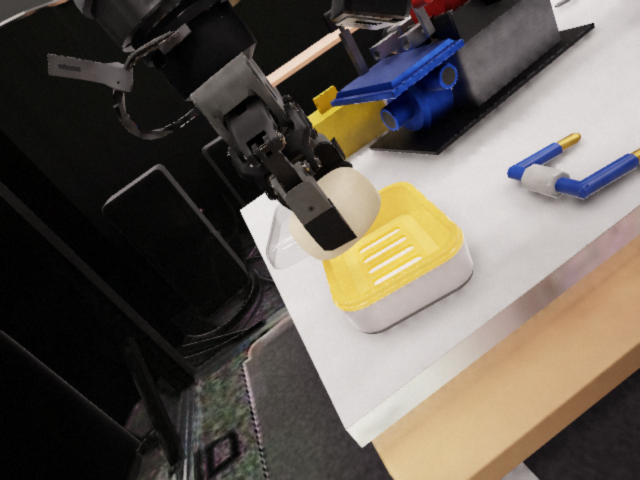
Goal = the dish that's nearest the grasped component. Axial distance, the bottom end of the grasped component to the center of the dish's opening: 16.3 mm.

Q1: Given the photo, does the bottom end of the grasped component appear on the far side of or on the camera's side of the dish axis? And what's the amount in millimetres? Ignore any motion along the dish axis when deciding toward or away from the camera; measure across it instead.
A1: Camera's side, 0.9 mm
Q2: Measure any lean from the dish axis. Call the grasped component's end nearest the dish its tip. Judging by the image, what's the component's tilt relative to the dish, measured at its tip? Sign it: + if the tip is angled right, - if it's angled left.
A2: 13°
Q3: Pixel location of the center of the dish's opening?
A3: (375, 232)
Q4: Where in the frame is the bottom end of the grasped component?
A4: (347, 226)
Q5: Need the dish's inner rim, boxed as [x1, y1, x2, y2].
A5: [318, 180, 458, 304]
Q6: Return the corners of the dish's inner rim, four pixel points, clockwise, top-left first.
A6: (318, 229), (399, 180), (458, 237), (342, 304)
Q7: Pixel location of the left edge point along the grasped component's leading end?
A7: (316, 256)
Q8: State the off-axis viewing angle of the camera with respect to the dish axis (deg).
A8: 62°
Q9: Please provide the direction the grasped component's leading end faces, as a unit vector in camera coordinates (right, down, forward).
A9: [0.69, 0.62, 0.37]
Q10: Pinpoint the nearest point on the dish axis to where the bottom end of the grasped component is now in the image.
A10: (364, 215)
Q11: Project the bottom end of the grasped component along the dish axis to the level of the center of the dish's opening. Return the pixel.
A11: (358, 243)
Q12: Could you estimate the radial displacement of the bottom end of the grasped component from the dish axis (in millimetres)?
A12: 14.8 mm
